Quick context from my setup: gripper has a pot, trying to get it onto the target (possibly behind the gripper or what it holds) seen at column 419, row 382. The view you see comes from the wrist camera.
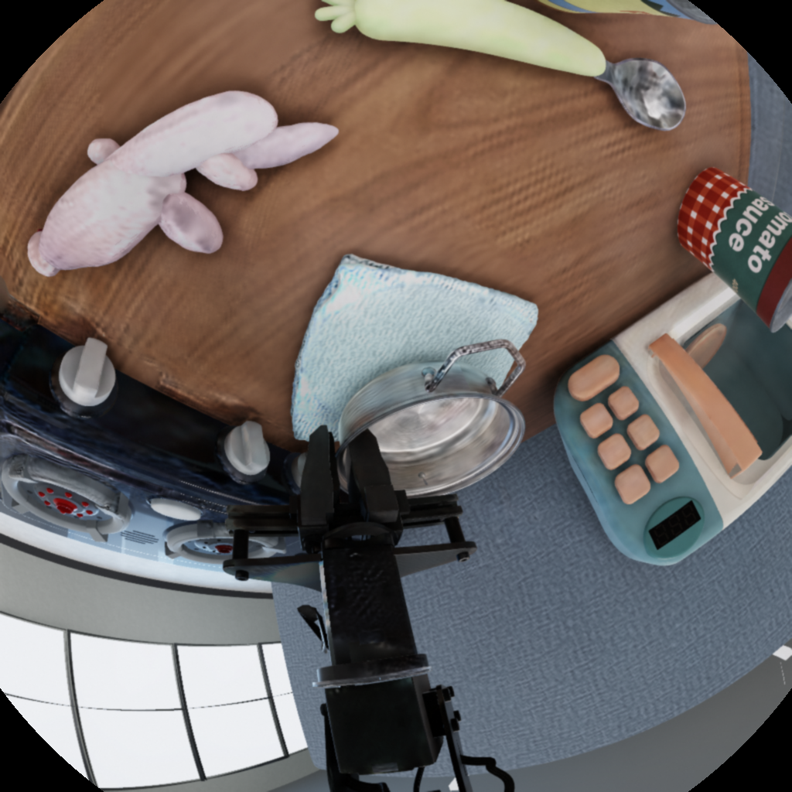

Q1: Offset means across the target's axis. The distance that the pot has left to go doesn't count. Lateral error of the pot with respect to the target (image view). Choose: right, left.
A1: Left
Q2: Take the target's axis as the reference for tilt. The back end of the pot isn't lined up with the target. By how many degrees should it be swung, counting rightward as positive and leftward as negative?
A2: +3.0°
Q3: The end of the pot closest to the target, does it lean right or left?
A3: It leans right.
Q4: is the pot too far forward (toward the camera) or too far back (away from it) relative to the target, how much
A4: too far back, 16.1 mm
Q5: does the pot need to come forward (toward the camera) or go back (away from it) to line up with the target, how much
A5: forward, 16.1 mm
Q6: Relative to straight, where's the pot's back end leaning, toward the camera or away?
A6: It's leaning toward the camera.
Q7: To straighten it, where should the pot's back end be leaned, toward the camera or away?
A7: It should be leaned away from the camera.
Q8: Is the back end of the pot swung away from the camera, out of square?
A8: No
